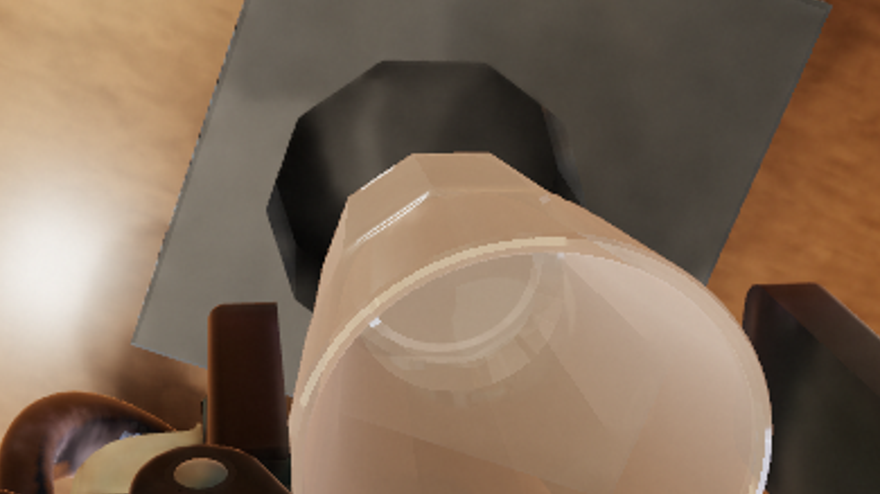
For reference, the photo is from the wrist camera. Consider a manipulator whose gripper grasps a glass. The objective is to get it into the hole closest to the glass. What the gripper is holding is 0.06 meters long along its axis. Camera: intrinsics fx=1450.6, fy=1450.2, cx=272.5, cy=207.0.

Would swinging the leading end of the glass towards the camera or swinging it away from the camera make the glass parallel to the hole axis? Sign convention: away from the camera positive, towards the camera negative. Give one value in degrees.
5
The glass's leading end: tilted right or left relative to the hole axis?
left
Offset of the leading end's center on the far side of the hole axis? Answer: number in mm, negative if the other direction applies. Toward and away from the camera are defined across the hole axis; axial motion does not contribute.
6.6
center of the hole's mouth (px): (427, 213)
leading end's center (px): (444, 260)
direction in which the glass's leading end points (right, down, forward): [-0.05, -0.34, 0.94]
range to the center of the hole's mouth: 21.7 cm
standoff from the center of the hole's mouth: 4.0 mm
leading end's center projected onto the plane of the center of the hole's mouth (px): (441, 252)
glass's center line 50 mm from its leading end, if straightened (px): (483, 395)
